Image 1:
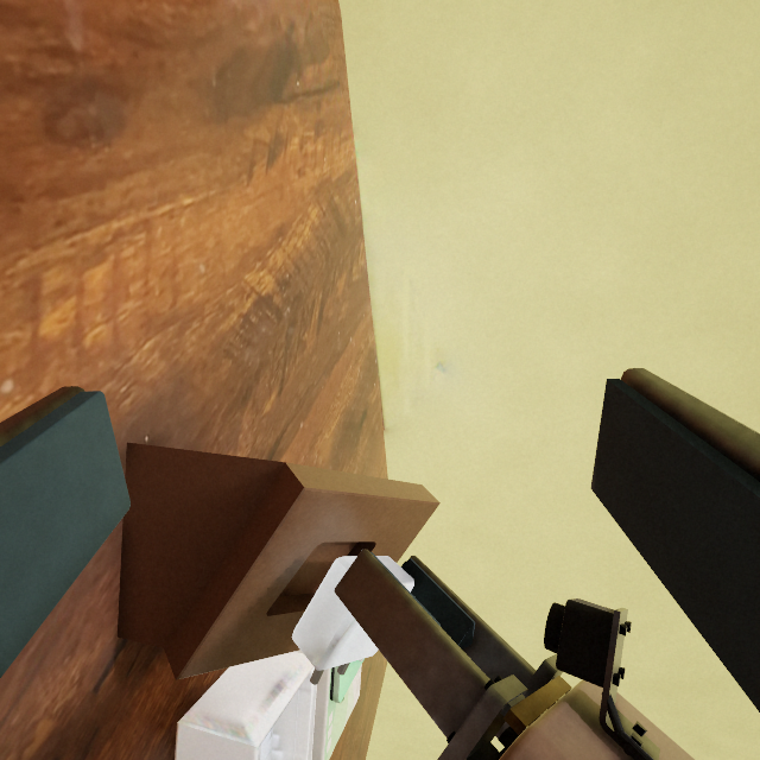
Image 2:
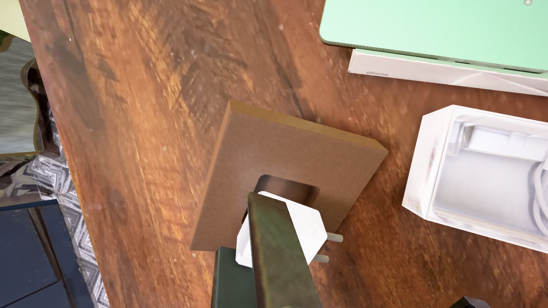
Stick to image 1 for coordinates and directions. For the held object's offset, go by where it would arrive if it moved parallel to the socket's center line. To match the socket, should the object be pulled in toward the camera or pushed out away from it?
Pushed out

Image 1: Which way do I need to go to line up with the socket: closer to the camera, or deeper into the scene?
Deeper into the scene.

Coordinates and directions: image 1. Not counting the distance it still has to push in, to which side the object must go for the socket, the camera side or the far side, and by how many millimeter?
To the far side, 4.6 mm.

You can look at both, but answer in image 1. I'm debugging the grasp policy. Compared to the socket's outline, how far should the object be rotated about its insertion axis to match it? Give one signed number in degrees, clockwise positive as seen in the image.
-2°

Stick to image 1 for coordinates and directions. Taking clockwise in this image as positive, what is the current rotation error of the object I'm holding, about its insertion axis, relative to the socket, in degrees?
+2°

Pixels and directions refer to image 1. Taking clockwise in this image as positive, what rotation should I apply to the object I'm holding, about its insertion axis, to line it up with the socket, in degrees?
-2°

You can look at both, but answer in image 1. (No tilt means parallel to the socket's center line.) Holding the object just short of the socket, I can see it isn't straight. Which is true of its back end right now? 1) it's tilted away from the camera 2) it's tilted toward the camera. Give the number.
2

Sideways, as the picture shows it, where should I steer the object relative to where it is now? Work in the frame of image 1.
Further left

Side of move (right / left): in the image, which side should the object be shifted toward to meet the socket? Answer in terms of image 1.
Left

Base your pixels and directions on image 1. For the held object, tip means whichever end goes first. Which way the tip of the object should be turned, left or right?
It should be turned to the right.

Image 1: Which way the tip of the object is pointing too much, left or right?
It points too much to the left.
